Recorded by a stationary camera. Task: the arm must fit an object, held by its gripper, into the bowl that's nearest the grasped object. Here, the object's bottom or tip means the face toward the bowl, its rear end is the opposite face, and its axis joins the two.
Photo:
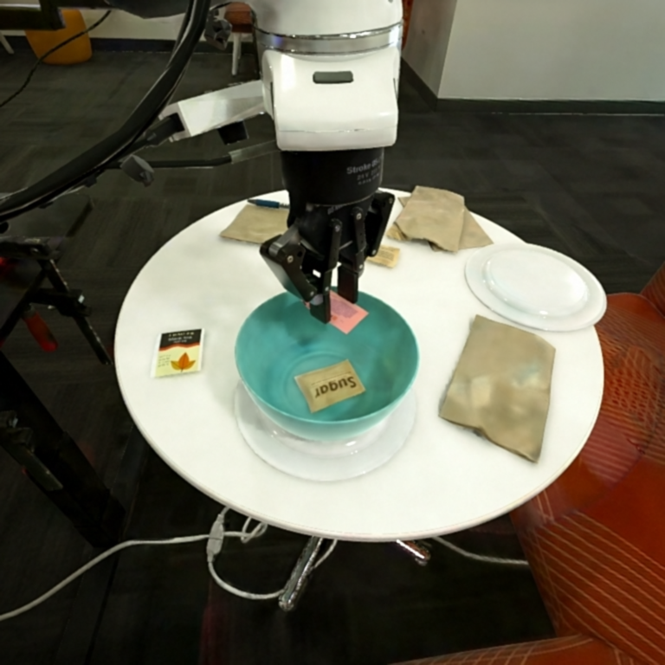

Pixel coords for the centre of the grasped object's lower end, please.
x=334, y=312
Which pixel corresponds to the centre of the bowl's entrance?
x=327, y=344
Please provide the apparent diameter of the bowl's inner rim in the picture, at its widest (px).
181 px
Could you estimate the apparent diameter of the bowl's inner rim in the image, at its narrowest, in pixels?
134 px
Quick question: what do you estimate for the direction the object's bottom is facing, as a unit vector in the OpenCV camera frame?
[-0.03, 0.69, 0.72]
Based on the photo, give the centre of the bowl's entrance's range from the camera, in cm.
39.6 cm
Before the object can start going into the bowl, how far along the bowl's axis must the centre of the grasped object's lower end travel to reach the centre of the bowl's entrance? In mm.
9.9 mm
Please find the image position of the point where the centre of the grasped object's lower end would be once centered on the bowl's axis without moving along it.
x=328, y=336
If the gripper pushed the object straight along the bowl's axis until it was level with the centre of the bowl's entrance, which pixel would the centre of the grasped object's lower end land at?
x=334, y=319
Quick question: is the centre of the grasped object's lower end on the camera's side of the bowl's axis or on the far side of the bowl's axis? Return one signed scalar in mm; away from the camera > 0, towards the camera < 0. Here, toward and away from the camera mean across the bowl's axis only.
33.4
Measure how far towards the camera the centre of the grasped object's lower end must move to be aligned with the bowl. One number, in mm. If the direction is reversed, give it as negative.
33.4
